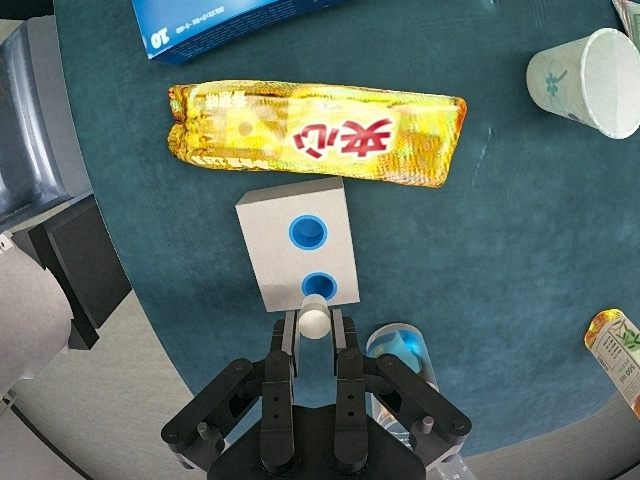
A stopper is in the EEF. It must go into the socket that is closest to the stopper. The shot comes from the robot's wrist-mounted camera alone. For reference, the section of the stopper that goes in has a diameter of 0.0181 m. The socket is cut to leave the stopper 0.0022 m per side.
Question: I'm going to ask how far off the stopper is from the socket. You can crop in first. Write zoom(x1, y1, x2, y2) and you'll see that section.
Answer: zoom(260, 250, 370, 360)
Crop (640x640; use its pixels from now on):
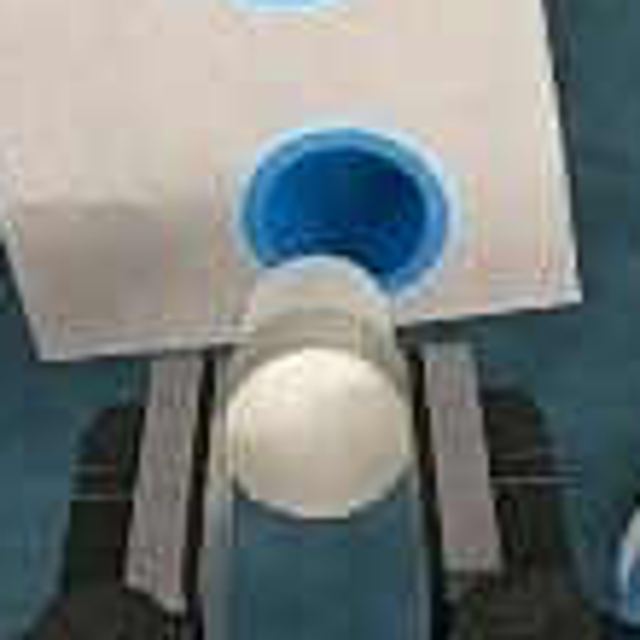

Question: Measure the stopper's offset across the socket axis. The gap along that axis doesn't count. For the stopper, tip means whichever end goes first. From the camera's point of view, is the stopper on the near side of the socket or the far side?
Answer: The near side.

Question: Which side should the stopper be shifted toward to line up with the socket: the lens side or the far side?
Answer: the far side

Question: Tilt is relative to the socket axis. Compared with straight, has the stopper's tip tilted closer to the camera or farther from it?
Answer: Farther from the camera.

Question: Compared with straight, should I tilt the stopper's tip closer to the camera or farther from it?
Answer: Closer to the camera.

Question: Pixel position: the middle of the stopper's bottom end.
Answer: (317, 315)

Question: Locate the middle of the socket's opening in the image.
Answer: (345, 218)

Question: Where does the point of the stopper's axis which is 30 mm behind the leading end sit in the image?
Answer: (316, 438)

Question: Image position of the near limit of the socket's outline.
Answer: (351, 147)

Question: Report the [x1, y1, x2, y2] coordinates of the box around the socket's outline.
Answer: [262, 147, 428, 285]

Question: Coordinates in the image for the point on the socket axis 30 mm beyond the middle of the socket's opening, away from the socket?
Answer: (334, 354)

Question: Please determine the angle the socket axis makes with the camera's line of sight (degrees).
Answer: 33.8 degrees

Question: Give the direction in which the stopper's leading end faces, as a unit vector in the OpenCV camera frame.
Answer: [-0.01, -0.25, 0.97]

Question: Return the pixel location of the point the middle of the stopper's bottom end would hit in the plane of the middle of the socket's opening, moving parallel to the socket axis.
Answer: (330, 176)

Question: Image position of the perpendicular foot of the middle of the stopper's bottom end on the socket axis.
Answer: (334, 359)
